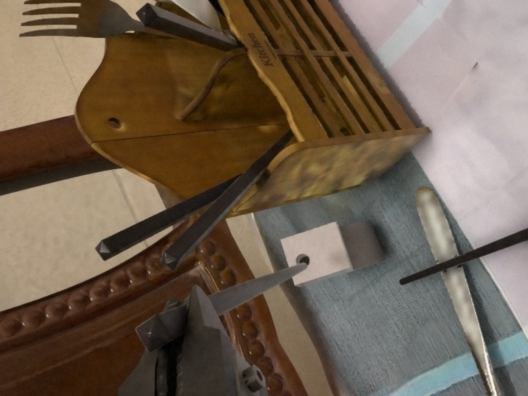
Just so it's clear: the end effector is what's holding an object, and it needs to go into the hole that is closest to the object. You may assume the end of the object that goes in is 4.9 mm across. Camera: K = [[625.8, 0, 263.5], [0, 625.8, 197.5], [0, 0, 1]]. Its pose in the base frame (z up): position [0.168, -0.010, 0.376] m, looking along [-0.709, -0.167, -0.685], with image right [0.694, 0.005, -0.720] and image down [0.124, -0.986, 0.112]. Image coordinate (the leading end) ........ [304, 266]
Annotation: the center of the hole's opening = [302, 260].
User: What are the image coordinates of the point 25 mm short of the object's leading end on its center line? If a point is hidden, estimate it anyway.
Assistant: [297, 269]
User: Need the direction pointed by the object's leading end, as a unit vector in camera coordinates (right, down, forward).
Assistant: [0.21, 0.04, 0.98]
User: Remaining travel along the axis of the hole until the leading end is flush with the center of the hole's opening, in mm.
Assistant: Unclear when looking along the axis: probably 7 to 50 mm. A side view would help.
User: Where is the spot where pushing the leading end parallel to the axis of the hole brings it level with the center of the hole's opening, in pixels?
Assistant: [308, 268]
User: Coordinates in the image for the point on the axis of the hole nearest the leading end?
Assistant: [297, 257]
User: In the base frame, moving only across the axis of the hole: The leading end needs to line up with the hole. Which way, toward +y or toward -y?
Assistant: +y
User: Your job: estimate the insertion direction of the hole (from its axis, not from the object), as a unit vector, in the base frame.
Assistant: [-0.55, -0.33, -0.77]
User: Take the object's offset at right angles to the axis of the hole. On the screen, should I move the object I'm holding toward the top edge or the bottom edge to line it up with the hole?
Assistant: top
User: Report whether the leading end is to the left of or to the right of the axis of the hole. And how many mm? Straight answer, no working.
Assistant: 4 mm right
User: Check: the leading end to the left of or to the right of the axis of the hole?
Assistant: Right
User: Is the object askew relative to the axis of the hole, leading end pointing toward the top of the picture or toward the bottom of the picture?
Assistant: Up
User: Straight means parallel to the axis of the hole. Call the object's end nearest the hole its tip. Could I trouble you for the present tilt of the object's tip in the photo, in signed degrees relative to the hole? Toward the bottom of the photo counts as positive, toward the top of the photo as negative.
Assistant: -8°
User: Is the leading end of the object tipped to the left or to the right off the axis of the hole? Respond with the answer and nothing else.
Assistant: Right
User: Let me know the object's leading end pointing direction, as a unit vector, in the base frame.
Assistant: [-0.54, -0.20, -0.82]
